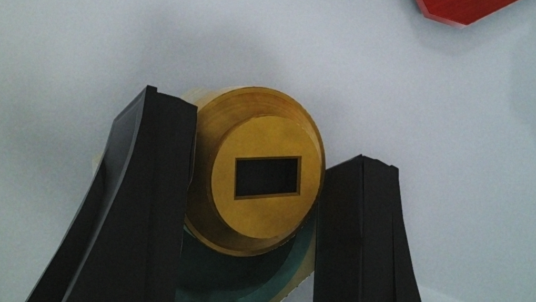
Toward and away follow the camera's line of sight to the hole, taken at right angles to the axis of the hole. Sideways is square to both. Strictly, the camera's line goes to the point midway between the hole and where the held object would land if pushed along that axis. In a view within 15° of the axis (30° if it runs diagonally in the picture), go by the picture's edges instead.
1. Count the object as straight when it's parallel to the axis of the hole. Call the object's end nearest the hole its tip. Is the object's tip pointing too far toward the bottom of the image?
Yes
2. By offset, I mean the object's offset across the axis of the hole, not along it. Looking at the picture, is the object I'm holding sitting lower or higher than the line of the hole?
higher
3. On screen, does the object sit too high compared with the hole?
Yes
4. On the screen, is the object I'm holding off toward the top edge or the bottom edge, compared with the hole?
top
